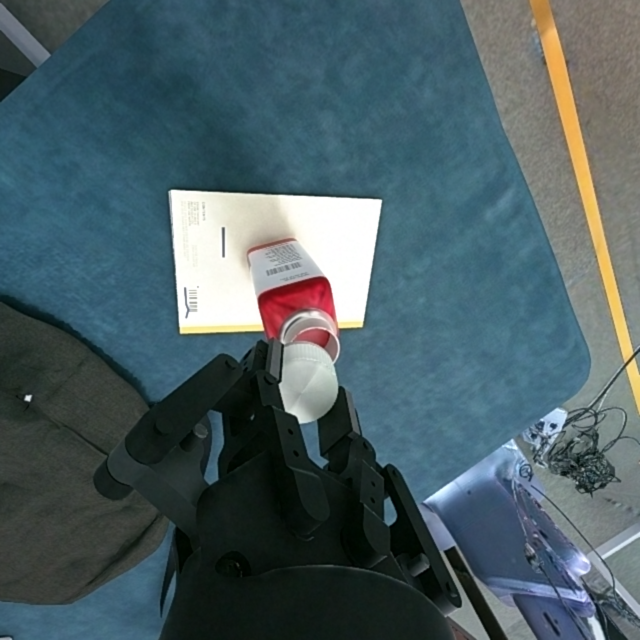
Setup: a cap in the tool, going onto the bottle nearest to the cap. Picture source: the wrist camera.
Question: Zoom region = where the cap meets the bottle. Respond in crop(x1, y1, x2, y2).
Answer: crop(220, 280, 400, 460)
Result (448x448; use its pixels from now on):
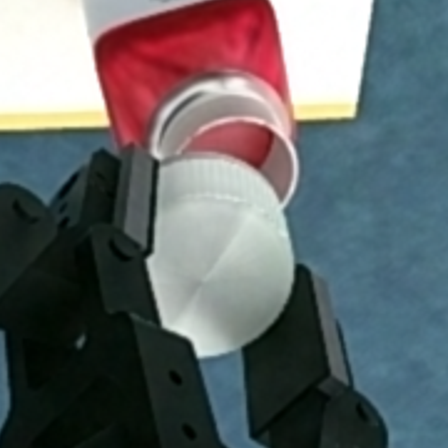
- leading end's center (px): (195, 233)
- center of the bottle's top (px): (233, 178)
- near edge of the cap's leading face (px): (166, 156)
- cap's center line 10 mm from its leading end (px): (199, 255)
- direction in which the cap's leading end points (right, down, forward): [-0.13, -0.37, 0.92]
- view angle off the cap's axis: 30 deg
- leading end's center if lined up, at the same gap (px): (256, 230)
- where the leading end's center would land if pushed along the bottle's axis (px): (178, 180)

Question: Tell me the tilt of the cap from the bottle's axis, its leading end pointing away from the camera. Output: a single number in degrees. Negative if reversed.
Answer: 5

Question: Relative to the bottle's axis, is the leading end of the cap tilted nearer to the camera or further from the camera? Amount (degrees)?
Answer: further, 5 deg

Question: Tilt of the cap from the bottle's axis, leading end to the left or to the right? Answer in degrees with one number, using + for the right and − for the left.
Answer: 4

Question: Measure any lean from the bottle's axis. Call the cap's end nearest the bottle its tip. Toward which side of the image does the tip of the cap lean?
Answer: Right

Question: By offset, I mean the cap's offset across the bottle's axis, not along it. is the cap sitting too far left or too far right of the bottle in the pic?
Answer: too far left

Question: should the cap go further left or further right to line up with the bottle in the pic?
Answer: further right

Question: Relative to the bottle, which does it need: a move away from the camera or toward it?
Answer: away

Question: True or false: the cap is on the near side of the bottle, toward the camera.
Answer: True
